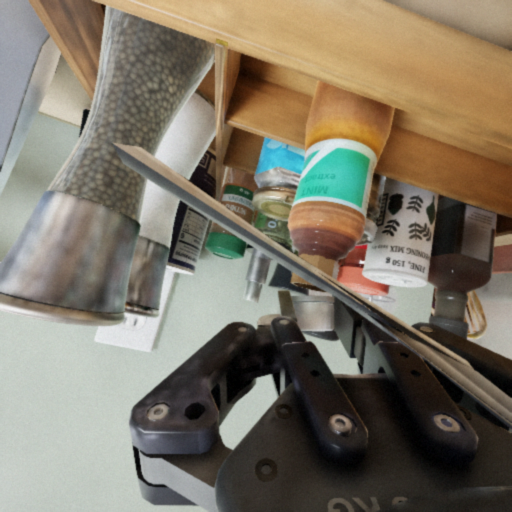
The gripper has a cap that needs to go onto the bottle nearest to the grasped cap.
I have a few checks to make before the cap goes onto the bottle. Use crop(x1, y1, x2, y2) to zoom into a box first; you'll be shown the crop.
crop(260, 240, 360, 340)
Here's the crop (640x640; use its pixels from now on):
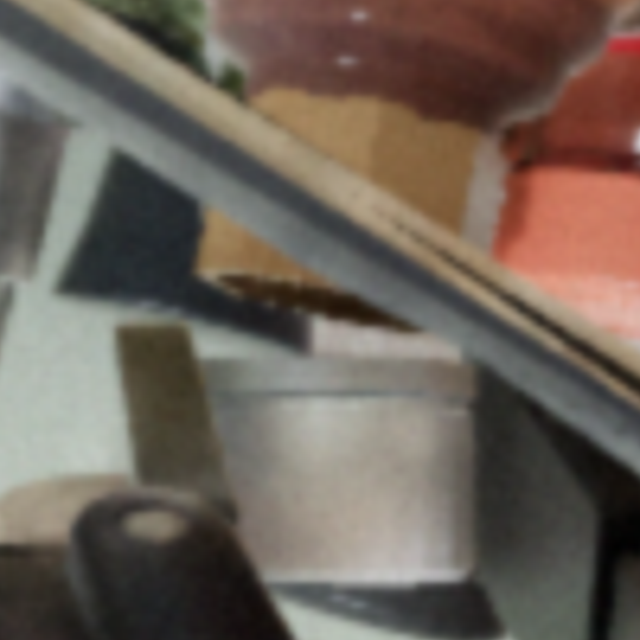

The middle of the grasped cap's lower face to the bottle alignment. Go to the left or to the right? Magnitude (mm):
0.3 mm right

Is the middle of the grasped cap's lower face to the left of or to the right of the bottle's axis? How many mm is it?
0.3 mm left

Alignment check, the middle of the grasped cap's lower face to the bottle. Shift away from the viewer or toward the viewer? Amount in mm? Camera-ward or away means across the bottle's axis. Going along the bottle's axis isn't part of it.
Unclear from this view: somewhere between 25.0 mm toward and 5.0 mm toward. A closer look or another angle would help.

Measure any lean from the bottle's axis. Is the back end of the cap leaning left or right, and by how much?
Right, 13°
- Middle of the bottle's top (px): (331, 304)
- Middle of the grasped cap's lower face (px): (314, 367)
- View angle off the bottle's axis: 83 degrees
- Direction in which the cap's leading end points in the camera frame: [0.01, -0.97, 0.22]
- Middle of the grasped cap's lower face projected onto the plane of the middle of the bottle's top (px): (324, 319)
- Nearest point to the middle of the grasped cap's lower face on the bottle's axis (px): (320, 355)
